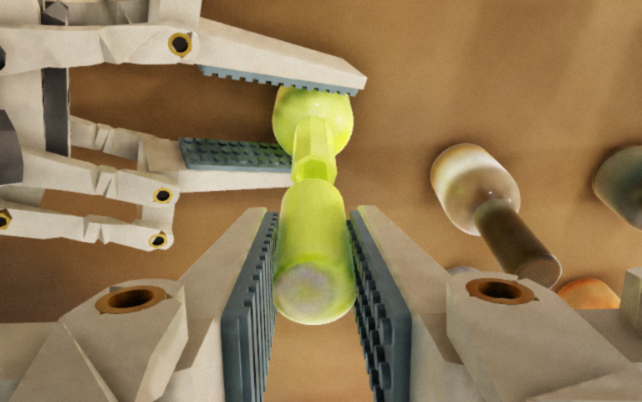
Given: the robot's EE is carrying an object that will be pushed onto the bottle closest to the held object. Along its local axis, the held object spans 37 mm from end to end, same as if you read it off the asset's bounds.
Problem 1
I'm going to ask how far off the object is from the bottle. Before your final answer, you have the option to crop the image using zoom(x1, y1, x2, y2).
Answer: zoom(180, 110, 420, 350)
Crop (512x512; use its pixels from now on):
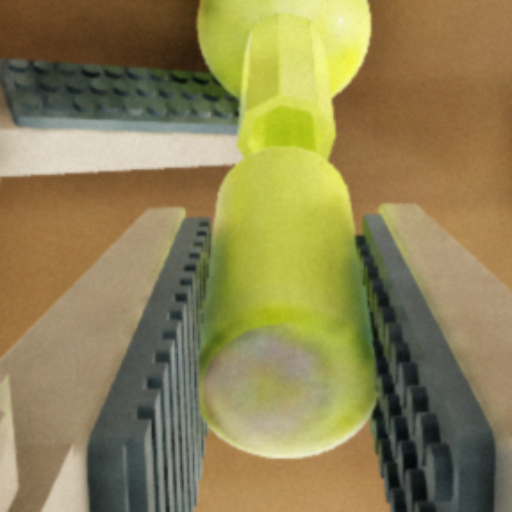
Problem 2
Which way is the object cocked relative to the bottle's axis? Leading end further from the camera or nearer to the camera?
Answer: further
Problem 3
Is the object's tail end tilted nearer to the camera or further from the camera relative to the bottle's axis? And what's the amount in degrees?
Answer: nearer, 2°
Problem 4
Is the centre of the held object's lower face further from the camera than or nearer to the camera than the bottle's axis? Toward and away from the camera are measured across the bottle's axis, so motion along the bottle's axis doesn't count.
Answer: further
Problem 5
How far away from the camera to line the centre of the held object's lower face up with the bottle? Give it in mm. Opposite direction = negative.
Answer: -5.8
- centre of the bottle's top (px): (286, 140)
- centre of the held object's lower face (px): (283, 203)
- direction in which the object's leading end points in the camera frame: [-0.03, -0.46, 0.89]
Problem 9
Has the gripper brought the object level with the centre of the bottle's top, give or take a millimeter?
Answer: no
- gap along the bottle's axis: 6.4 mm
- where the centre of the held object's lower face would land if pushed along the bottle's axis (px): (283, 179)
